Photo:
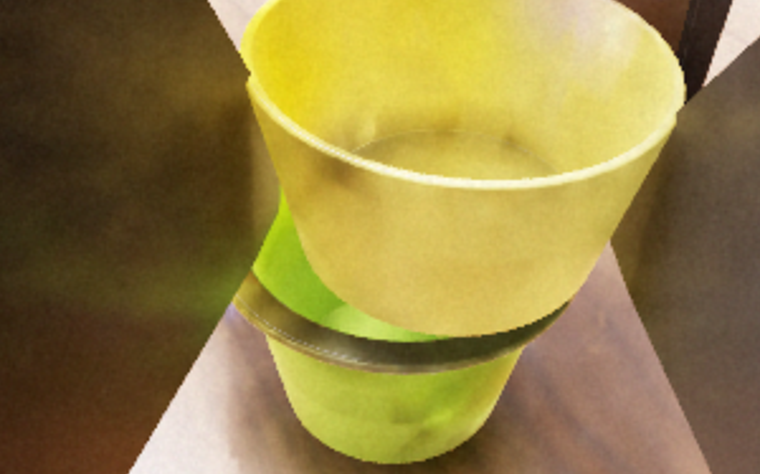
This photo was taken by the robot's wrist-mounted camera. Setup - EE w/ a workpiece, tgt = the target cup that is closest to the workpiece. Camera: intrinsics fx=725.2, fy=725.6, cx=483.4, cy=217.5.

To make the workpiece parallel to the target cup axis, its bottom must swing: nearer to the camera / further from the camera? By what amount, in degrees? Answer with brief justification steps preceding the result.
If it were straight, the workpiece would be seen about 51° from end-on
It's seen about 47° from end-on
Its rear end leans 51 - 47 = 4° nearer to the camera, so its bottom points further from the camera
Final answer: nearer, 4 degrees
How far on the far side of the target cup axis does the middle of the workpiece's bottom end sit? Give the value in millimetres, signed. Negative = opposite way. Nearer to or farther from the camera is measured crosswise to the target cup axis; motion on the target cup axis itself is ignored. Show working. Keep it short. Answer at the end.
Bottom at [451, 219], target cup at [404, 221]
Gap along the axis ≈ 5.0 mm
Pushed straight in, it lands at [448, 245]
Its miss has a component of 21.0 px nearer to the camera
Scale that way ≈ 4.28 px/mm
Offset = 21.0 / 4.28 = 4.9 mm
Final answer: -4.9
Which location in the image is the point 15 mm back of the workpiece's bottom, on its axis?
[459, 135]
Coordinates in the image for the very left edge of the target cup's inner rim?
[247, 207]
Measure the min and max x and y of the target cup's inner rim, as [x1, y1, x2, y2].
[243, 136, 557, 338]
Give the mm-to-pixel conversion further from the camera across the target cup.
4.2
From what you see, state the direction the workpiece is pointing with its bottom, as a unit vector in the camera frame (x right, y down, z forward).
[-0.10, 0.73, 0.67]
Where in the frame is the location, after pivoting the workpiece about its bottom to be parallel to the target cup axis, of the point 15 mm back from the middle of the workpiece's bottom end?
[461, 131]
